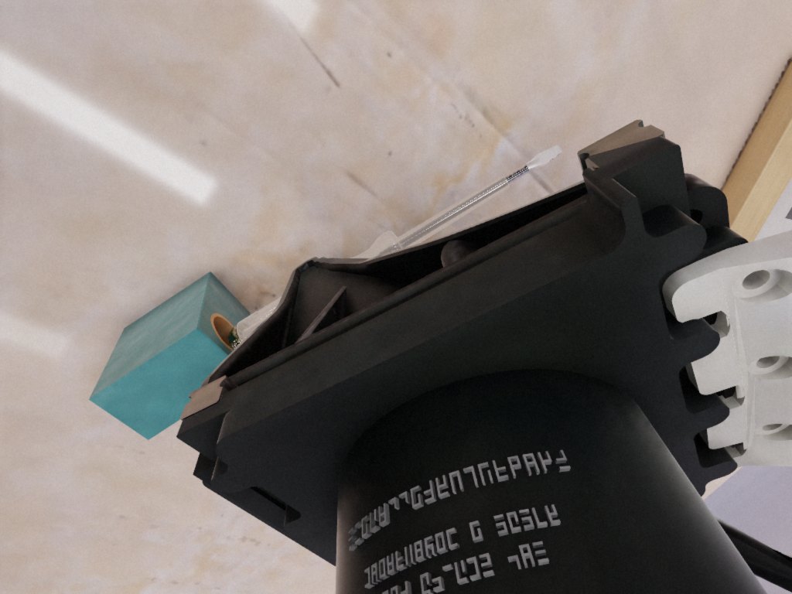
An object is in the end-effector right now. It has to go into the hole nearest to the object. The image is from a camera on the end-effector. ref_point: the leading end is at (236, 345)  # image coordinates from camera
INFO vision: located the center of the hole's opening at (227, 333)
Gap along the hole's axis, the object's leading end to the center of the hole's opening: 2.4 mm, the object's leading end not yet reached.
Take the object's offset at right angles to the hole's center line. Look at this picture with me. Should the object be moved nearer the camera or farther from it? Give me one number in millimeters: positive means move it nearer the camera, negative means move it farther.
-5.3 mm
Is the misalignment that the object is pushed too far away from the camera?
No
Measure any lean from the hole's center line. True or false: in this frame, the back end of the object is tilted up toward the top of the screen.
False
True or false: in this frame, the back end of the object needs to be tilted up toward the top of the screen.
True
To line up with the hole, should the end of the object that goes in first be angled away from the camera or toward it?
toward
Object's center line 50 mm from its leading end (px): (344, 279)
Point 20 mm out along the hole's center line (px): (269, 306)
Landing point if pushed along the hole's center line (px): (231, 348)
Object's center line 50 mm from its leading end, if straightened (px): (343, 275)
